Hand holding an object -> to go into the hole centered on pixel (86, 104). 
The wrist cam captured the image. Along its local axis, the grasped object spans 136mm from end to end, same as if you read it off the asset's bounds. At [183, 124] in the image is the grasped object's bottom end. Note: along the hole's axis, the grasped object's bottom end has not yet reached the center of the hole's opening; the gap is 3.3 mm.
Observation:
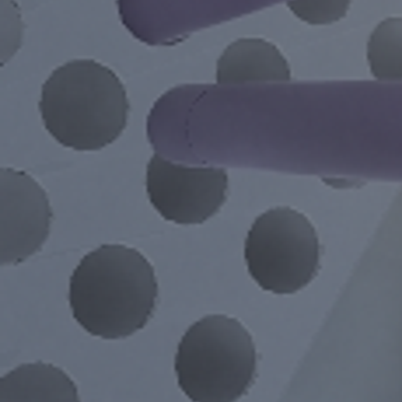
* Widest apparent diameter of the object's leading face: 84 px
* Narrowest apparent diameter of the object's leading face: 78 px
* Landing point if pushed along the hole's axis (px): [167, 129]

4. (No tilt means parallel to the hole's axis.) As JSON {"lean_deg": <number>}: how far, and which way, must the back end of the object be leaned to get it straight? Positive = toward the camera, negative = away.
{"lean_deg": -10}

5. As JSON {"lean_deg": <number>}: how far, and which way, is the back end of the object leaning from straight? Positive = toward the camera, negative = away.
{"lean_deg": 10}

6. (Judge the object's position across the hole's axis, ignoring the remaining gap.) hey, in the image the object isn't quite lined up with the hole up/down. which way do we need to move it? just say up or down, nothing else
up

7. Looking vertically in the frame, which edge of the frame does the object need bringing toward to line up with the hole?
The top edge

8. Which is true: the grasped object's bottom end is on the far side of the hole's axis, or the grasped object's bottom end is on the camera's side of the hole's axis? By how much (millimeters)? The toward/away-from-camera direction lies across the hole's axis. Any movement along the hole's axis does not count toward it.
8 mm to the far side
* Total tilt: 12°
